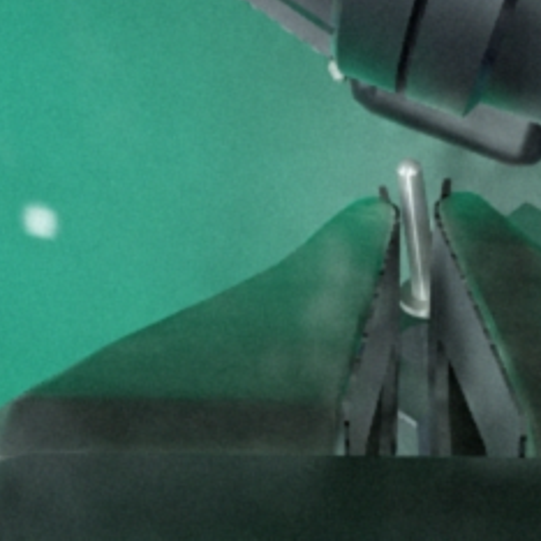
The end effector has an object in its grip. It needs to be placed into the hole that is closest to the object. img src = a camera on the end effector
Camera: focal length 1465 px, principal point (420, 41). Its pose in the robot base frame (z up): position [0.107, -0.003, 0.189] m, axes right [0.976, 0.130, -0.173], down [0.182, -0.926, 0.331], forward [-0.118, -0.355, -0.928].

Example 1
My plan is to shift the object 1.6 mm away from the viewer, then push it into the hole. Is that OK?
No. That move goes the wrong way. Tilt the object's back end 3 degrees to the right, pivoting on its leading end. Shift the object 1.6 mm toward the viewer. Then push it straight in.
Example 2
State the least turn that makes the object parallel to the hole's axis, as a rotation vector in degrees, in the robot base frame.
[-2, 0, -3]
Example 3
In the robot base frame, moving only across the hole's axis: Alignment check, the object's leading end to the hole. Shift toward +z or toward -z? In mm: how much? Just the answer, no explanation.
1.6 mm +z
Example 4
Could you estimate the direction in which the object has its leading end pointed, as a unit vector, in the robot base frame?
[0.20, -0.95, -0.23]
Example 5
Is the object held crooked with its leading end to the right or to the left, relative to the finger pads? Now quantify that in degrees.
7 degrees right
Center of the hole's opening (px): (428, 343)
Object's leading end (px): (428, 306)
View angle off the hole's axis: 48 degrees
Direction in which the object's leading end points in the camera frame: [0.11, 0.84, 0.53]
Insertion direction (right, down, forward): [0.05, 0.86, 0.51]
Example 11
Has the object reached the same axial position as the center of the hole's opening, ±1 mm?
No
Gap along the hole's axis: 3.8 mm
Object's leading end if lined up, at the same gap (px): (426, 316)
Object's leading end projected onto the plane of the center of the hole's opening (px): (430, 333)
